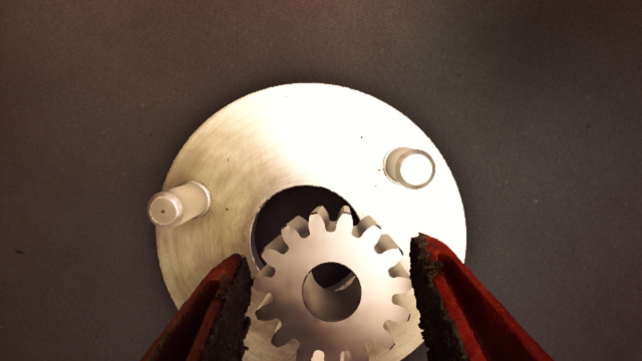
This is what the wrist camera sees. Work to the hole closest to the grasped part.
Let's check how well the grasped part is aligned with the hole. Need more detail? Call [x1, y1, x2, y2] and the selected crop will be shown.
[200, 91, 470, 361]
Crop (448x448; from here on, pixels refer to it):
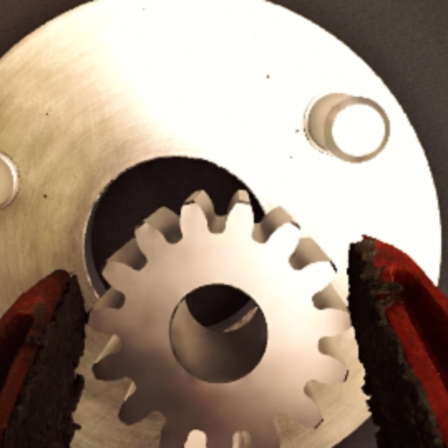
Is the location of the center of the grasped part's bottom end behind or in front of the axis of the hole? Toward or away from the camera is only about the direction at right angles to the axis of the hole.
in front
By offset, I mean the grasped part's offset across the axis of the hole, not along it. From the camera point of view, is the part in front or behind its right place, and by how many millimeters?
In front, 5 mm
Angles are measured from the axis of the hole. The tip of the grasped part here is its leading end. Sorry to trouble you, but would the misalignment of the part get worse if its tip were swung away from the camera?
Yes
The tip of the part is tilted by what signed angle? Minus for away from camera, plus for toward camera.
-7°
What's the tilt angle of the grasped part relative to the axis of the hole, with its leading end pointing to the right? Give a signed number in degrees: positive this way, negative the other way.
1
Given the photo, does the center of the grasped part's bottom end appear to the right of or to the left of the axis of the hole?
right
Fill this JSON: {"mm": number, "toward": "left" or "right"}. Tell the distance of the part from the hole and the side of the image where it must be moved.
{"mm": 12, "toward": "left"}
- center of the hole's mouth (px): (177, 251)
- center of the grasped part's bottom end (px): (222, 293)
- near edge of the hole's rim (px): (196, 158)
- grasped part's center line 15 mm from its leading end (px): (220, 315)
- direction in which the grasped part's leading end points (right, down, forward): [0.06, 0.00, 1.00]
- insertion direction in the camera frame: [0.06, -0.12, 0.99]
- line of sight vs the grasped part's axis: 14 degrees
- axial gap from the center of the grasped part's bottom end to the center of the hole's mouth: 36 mm
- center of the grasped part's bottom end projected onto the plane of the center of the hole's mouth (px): (225, 243)
